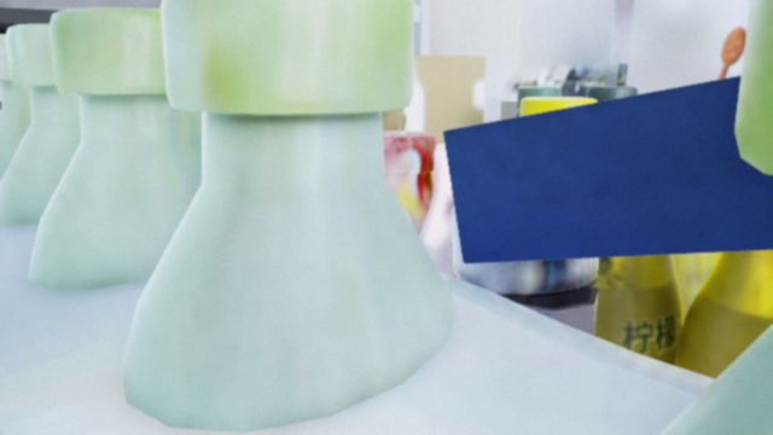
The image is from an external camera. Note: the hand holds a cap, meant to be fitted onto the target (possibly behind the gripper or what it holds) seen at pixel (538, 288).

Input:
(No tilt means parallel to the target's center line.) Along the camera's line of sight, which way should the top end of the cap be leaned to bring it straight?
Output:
Toward the camera
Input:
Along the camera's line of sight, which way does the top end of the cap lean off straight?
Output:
Away from the camera
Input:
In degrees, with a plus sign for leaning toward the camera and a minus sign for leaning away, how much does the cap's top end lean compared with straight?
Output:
-2°
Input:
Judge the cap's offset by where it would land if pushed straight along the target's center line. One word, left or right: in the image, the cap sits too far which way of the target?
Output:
left
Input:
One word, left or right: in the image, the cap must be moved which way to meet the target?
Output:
right
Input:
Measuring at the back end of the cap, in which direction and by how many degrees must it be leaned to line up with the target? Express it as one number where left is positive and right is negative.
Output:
-4°
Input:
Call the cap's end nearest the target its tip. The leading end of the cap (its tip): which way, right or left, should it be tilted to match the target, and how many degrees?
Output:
Left, 4°
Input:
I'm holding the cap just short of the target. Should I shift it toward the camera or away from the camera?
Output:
I should shift it toward the camera.
